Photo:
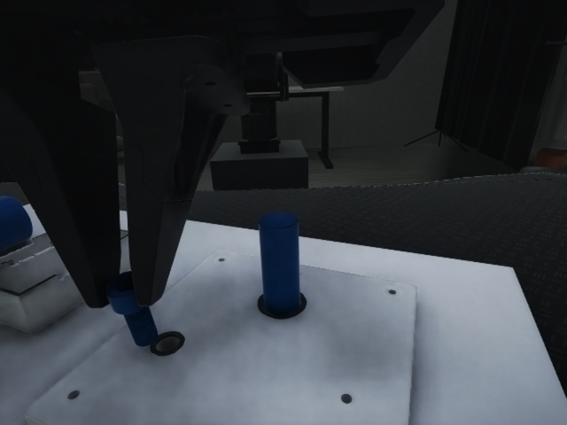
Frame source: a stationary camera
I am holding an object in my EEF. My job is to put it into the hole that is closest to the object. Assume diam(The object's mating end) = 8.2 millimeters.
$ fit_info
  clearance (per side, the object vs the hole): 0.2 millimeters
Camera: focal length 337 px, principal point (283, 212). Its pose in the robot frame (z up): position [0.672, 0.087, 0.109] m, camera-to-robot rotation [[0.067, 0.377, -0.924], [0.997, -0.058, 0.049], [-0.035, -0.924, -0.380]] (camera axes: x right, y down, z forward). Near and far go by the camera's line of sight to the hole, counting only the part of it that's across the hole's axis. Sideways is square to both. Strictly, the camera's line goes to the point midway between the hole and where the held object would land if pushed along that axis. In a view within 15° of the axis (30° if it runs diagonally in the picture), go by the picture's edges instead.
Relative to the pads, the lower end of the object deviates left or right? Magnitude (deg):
Left, 3 degrees

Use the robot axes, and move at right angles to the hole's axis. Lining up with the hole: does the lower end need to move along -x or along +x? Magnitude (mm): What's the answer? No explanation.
-x, 1.3 mm

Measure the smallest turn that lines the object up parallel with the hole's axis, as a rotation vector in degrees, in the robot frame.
[0, -11, 0]

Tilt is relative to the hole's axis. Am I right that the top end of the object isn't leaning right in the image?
Yes

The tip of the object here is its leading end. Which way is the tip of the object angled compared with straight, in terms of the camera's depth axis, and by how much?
Away from the camera, 10°

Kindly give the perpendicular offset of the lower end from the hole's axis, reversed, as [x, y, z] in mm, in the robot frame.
[-1.3, 6.6, 0.0]

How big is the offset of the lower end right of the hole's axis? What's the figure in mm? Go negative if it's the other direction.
-6.6

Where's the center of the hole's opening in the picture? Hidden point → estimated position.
(167, 342)

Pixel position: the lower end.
(146, 337)

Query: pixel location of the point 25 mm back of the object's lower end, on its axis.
(128, 290)

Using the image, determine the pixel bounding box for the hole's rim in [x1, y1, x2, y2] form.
[155, 334, 179, 351]

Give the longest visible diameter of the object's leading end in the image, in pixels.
25 px

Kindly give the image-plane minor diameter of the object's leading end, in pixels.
17 px

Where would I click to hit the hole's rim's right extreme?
(179, 338)

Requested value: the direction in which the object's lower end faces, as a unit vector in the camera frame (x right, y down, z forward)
[0.02, 0.84, 0.54]

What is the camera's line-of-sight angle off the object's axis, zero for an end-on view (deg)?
42 degrees

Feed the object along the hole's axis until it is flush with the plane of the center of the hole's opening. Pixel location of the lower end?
(149, 346)

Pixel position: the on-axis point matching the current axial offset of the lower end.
(165, 334)

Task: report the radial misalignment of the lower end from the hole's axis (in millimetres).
6.7 mm
